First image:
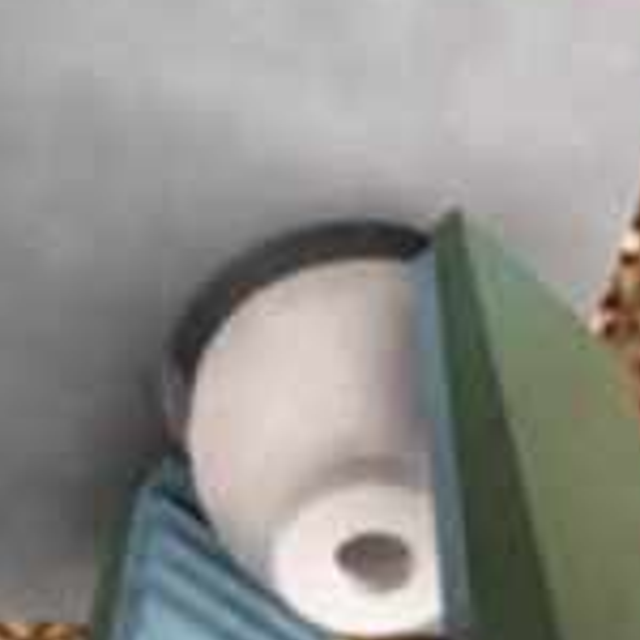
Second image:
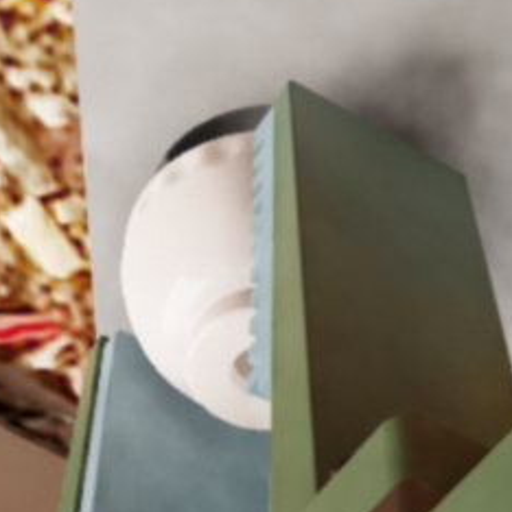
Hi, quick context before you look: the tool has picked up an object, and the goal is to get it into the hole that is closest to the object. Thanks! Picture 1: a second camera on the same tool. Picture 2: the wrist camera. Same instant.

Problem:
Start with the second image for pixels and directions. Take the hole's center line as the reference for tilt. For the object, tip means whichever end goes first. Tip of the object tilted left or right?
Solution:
Left
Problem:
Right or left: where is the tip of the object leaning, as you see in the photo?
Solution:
left
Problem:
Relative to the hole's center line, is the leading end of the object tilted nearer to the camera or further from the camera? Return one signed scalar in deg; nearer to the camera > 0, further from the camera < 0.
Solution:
-2
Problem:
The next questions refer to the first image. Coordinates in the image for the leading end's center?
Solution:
[366, 402]
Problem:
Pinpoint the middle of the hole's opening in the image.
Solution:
[340, 372]
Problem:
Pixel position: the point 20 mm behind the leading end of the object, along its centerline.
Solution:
[372, 542]
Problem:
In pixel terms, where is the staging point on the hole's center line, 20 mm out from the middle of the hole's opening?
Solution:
[371, 505]
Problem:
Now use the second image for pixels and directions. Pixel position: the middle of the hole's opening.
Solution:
[291, 232]
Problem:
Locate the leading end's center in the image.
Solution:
[269, 251]
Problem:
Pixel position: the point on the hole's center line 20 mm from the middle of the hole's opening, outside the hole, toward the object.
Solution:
[267, 334]
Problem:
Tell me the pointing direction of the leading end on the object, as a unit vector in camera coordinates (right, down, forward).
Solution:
[0.04, -0.57, 0.82]
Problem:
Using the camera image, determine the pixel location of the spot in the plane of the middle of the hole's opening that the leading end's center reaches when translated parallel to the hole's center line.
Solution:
[274, 229]
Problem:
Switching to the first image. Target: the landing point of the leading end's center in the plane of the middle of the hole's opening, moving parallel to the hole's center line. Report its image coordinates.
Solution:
[360, 375]
